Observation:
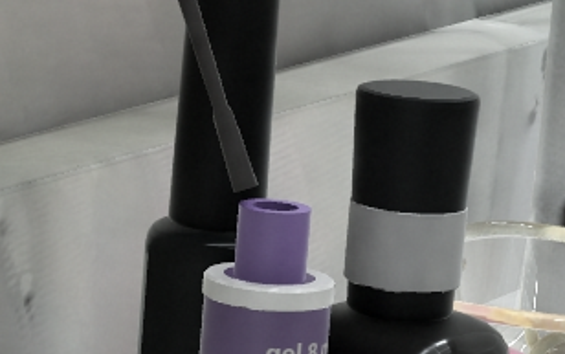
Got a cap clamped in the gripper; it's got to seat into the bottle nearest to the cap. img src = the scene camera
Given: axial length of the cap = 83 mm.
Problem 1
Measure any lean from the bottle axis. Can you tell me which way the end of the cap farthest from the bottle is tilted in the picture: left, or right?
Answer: Left
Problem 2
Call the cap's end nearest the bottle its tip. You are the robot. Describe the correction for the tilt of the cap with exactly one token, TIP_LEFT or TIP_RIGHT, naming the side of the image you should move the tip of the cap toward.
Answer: TIP_LEFT
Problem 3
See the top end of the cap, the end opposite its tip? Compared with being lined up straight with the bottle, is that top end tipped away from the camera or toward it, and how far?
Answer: Away from the camera, 8 degrees.
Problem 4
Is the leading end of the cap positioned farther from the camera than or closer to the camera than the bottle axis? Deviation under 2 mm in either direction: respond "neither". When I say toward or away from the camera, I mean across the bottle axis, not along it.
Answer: neither
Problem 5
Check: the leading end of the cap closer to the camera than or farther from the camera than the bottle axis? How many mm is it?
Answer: Closer, 0.9 mm
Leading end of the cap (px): (245, 188)
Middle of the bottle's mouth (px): (275, 206)
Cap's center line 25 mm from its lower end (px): (197, 32)
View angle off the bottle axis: 79°
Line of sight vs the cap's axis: 87°
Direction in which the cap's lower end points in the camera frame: [0.30, 0.95, 0.07]
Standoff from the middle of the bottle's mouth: 2.5 mm
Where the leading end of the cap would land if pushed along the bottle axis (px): (244, 204)
